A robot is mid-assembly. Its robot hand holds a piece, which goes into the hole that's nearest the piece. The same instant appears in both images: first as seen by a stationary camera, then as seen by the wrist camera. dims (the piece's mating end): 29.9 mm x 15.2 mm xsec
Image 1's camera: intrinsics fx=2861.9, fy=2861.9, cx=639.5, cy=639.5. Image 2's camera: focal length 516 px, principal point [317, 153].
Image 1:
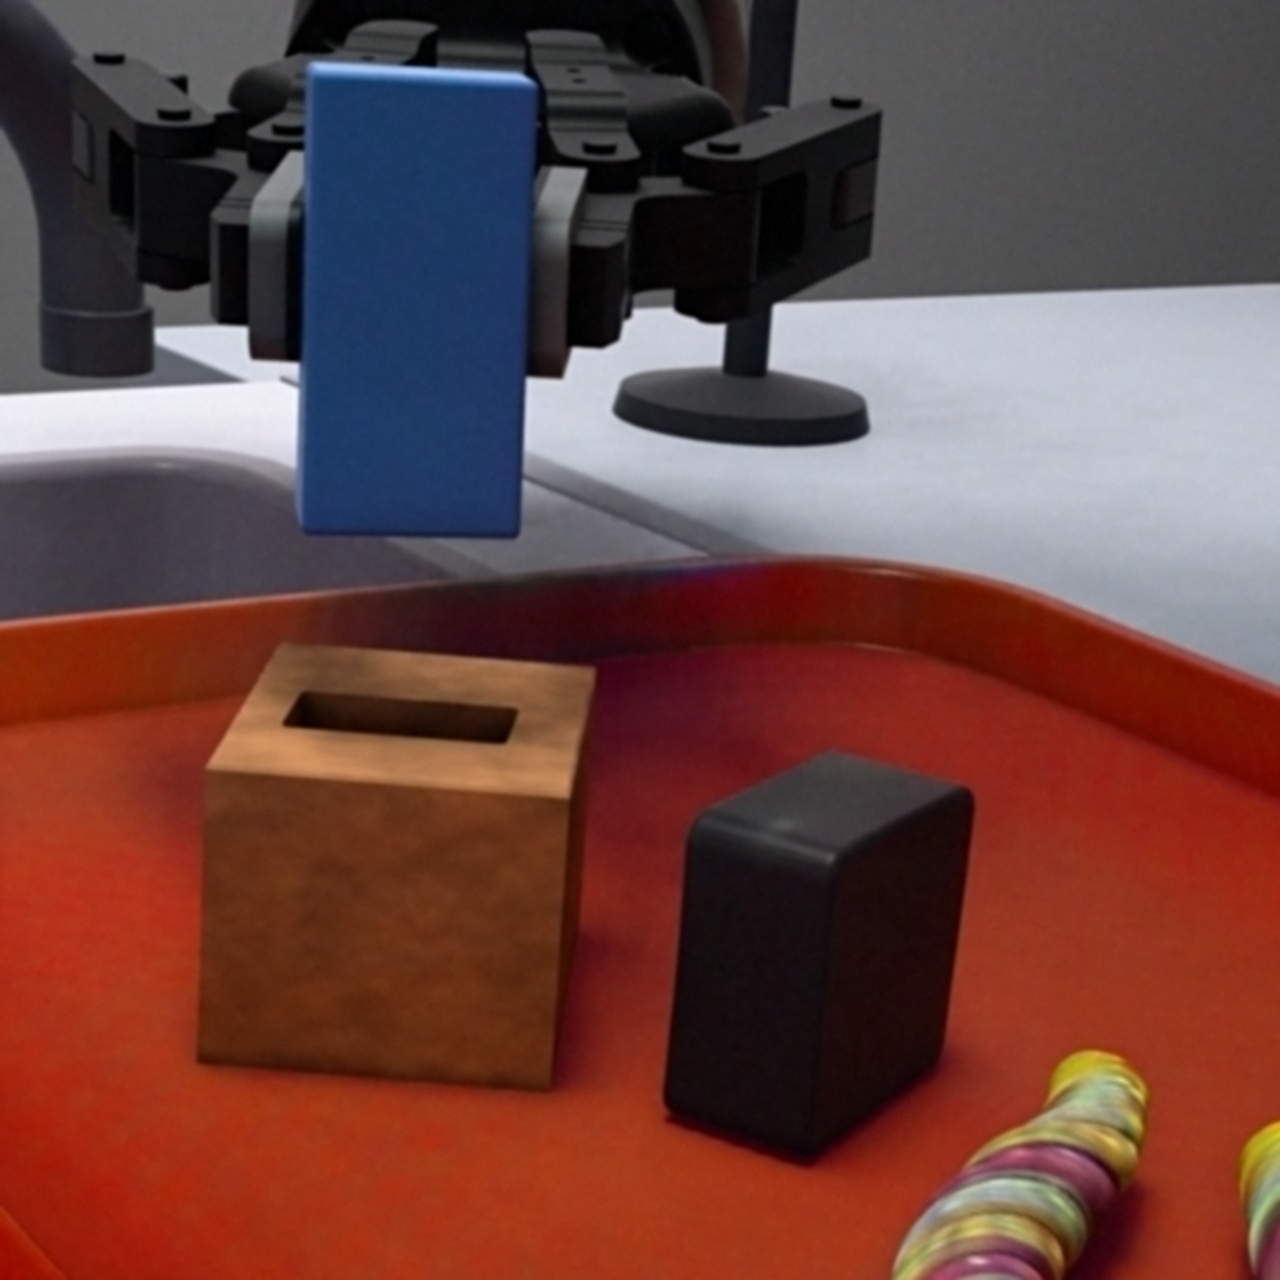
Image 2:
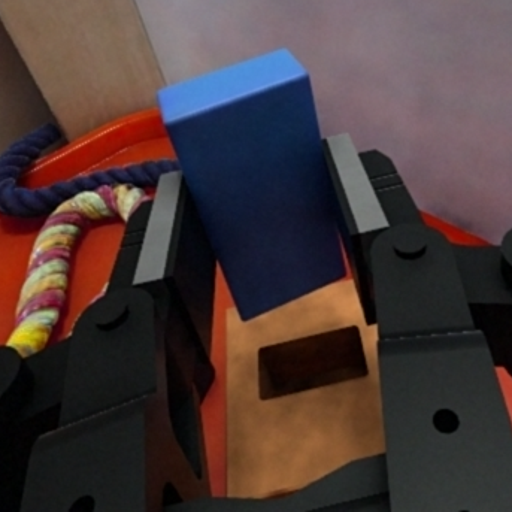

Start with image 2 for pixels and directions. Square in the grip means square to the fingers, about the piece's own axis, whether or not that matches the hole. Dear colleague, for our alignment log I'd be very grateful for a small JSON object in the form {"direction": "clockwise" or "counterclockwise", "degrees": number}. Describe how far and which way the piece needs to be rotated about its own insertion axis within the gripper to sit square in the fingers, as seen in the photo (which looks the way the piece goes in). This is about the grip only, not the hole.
{"direction": "clockwise", "degrees": 13}
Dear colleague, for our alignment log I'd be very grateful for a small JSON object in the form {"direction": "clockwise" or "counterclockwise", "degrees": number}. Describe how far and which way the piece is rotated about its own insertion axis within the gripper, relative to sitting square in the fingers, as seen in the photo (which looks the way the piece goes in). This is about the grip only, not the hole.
{"direction": "counterclockwise", "degrees": 13}
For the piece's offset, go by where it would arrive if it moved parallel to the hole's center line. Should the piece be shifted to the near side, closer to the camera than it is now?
Yes
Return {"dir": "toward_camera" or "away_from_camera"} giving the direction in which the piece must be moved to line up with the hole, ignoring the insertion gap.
{"dir": "toward_camera"}
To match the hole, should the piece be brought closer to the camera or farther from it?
Closer
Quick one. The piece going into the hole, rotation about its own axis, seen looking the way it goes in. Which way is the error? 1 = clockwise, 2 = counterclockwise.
2
